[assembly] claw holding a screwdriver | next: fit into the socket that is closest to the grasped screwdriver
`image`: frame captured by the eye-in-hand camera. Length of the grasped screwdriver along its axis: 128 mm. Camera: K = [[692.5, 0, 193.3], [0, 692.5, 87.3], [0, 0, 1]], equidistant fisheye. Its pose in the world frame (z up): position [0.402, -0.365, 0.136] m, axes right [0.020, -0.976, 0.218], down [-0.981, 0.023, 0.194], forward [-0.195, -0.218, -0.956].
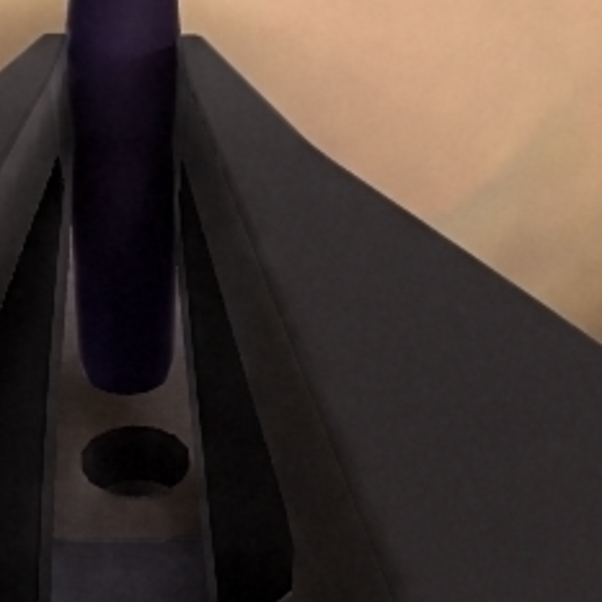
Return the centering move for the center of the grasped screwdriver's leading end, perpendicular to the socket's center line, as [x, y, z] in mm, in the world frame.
[0.0, -0.1, 4.6]
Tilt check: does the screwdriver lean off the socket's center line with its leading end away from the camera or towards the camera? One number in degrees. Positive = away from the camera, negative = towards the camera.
-1
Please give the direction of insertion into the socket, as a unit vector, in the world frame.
[-1.00, -0.01, 0.00]
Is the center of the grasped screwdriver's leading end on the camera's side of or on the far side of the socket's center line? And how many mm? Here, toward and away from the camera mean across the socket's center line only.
5 mm to the far side
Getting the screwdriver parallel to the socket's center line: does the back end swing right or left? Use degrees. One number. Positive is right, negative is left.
0
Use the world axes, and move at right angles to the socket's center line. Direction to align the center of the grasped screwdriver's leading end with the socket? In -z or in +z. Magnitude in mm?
5 mm +z
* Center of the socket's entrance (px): (135, 459)
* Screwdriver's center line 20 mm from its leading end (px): (124, 244)
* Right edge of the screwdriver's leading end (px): (171, 375)
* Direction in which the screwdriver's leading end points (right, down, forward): [-0.02, 0.98, 0.18]
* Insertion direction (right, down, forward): [-0.01, 0.98, 0.20]
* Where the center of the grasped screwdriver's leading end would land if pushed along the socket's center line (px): (130, 439)
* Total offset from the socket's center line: 5 mm
